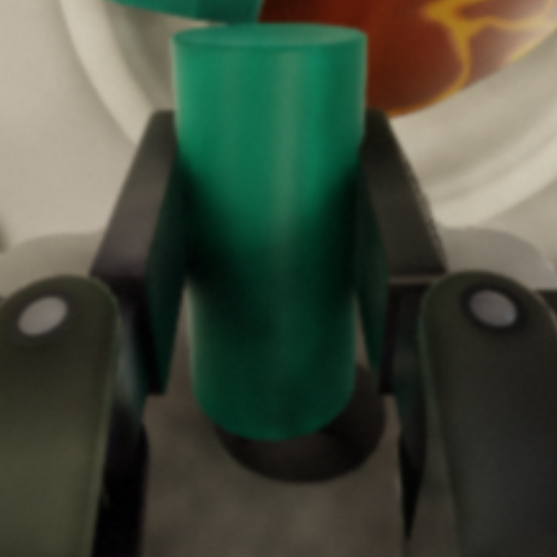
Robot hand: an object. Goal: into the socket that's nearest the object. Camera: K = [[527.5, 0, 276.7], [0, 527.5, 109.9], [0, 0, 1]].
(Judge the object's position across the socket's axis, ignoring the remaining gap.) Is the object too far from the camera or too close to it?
Too close to the camera, by 1.8 mm.

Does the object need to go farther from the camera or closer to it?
Farther from the camera, by 1.8 mm.

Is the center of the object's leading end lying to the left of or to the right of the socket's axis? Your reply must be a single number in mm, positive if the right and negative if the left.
-4.5

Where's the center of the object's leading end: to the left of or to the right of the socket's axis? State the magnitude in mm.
4.5 mm left

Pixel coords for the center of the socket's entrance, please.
(298,401)

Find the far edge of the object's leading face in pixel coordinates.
(275,320)

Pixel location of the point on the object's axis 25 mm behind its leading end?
(271,245)

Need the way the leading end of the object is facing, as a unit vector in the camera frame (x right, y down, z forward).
[0.01, 0.96, 0.27]

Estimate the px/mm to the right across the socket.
5.5

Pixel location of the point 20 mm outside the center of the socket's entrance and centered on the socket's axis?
(299,307)

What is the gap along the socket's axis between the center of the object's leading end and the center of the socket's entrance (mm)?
8.0

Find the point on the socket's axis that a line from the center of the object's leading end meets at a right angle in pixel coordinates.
(298,365)

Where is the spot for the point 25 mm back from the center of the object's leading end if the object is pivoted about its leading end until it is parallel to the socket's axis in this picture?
(272,245)

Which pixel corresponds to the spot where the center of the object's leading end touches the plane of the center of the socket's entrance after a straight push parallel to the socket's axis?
(273,409)

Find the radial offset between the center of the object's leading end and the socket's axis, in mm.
4.9
